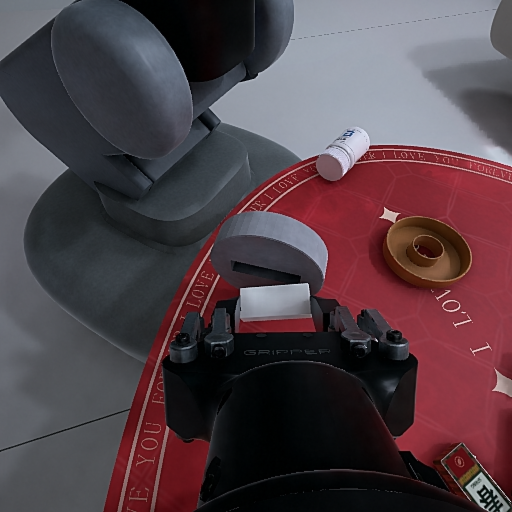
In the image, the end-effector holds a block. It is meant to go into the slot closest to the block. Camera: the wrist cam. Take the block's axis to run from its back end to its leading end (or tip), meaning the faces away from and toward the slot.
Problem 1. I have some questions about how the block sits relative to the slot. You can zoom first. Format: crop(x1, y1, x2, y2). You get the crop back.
crop(210, 180, 360, 330)
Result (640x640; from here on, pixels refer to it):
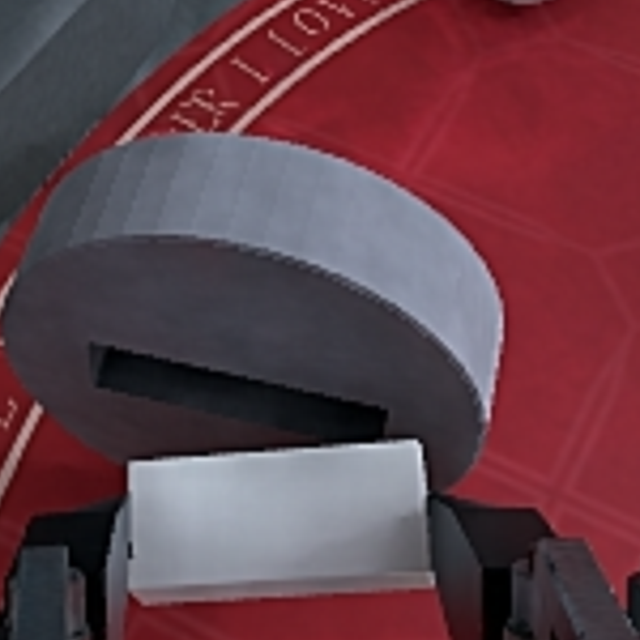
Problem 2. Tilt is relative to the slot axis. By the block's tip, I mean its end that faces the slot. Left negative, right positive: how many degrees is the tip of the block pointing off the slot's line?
-16°
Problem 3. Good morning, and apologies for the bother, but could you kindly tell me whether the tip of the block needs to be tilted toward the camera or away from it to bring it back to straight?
Away
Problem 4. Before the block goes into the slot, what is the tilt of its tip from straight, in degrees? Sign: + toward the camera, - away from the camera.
+8°
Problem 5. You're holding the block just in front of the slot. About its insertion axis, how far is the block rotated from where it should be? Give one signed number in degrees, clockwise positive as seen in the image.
-10°
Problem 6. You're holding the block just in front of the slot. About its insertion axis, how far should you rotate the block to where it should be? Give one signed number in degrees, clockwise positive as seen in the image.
+10°
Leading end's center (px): (275, 460)
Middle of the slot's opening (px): (234, 397)
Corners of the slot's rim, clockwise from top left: (86, 341), (389, 409), (379, 452), (92, 386)
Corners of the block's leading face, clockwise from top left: (127, 460), (420, 438), (423, 460), (141, 480)
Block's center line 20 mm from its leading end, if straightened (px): (248, 564)
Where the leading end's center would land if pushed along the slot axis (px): (288, 411)
